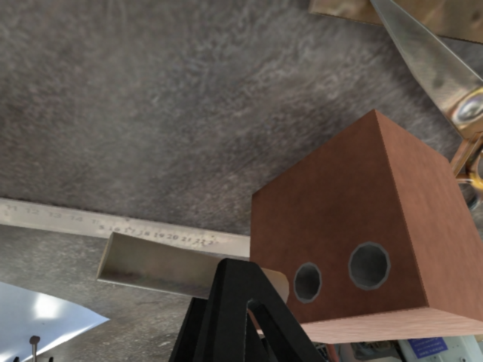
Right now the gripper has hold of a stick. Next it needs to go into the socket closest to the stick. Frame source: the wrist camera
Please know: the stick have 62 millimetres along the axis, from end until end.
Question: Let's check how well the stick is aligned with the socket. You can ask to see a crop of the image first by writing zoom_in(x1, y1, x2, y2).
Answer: zoom_in(130, 92, 400, 362)
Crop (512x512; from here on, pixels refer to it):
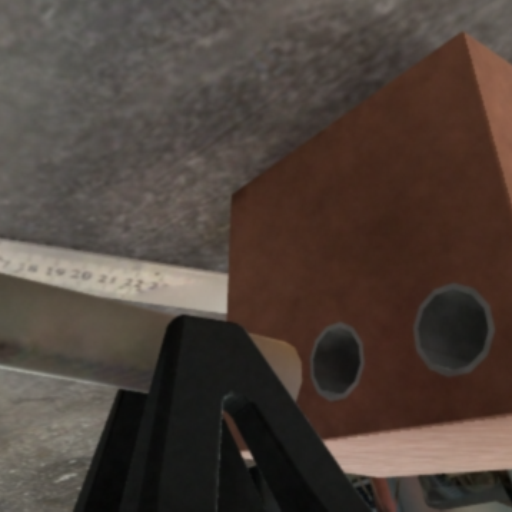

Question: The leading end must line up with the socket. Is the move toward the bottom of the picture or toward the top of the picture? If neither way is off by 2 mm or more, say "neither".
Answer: up

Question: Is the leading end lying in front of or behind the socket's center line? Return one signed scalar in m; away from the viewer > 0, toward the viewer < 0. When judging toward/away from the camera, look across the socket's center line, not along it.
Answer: -0.0046

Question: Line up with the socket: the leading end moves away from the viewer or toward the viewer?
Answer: away

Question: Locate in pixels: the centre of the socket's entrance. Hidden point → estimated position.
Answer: (335, 361)

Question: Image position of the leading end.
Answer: (279, 377)

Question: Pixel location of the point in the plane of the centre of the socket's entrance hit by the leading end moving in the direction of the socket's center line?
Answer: (346, 392)

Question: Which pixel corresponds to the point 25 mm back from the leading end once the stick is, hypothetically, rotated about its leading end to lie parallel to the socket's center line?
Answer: (169, 353)

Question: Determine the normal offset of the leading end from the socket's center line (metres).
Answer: 0.0074 m
